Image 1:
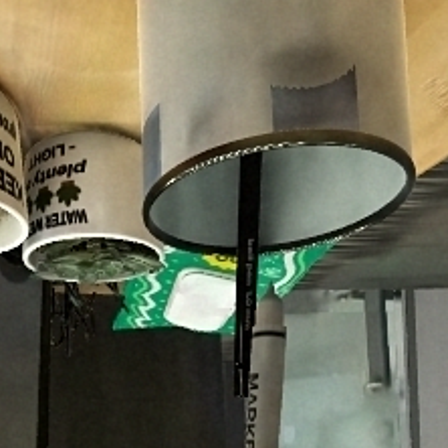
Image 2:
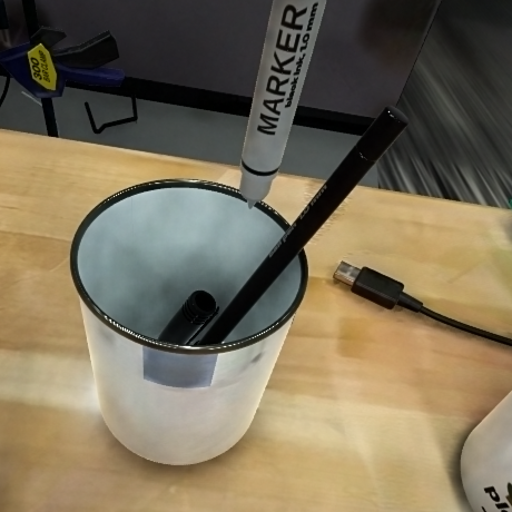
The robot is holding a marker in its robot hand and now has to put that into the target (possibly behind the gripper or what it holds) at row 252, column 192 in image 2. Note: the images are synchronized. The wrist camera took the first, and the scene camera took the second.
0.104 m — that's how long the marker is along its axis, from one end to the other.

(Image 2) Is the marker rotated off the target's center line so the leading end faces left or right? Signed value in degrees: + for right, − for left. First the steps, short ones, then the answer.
Leading end at (250, 208)
50 mm back along its center line: (290, 39)
If it were straight, that would be at (287, 27)
The difference has a component of 4.0 px right
At about 4.64 px/mm, that's 4.0 / 4.64 = 0.9 mm
Its back end leans asin(0.9 / 50) = 1° that way, so its leading end points left
So: -1

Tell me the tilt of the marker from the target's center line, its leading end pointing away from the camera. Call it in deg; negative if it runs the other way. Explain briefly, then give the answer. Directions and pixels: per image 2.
If it were straight, the marker would be seen about 51° from end-on
It's seen about 46° from end-on
Its back end leans 51 - 46 = 5° toward the camera, so its leading end points away from the camera
So: +5

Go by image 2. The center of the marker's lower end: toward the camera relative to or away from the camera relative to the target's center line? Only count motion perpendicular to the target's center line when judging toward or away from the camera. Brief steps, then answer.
Image 2: leading end at (250, 208), target at (192, 252)
Image 1: leading end at (271, 280), target at (272, 212)
Let g be the gap along the axis, d the offset away from image 2's camera, and s the offset to the right in image 2
s ≈ 15.4 mm
In image 2 it looks 14.7 mm out along the axis: 0.71 g + 0.7 d - 0.05 s = 14.7
In image 1 it looks -1.4 mm across the axis (right is positive): 0.87 d - 0.5 s = -1.4
Solving: g = 14.6 mm, d = 7.2 mm
So: away

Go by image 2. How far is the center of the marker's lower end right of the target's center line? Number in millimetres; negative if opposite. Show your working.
Leading end at (250, 208), target at (192, 252)
Gap along the axis ≈ 14.5 mm
Pushed straight in, it lands at (242, 243)
Its miss has a component of 48.5 px right
Scale that way ≈ 3.15 px/mm
Offset = 48.5 / 3.15 = 15.4 mm
So: +15.4

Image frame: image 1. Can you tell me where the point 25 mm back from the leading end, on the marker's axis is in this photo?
(267, 359)

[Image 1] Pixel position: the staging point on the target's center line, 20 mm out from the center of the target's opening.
(275, 283)

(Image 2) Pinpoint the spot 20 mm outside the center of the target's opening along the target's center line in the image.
(197, 201)

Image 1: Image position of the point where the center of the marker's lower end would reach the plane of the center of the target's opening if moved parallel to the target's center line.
(268, 235)

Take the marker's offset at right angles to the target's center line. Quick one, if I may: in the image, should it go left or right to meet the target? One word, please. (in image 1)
right

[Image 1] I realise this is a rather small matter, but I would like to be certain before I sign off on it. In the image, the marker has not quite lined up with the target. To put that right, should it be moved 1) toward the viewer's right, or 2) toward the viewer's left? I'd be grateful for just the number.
1

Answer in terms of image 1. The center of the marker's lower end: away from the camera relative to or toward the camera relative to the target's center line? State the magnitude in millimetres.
away, 17.0 mm

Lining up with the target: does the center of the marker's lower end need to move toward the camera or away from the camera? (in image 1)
toward

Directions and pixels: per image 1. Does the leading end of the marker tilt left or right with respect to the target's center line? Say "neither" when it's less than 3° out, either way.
right

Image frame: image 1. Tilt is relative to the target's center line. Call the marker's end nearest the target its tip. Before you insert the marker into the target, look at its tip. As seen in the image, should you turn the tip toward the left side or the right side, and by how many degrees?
The left side, 5 degrees
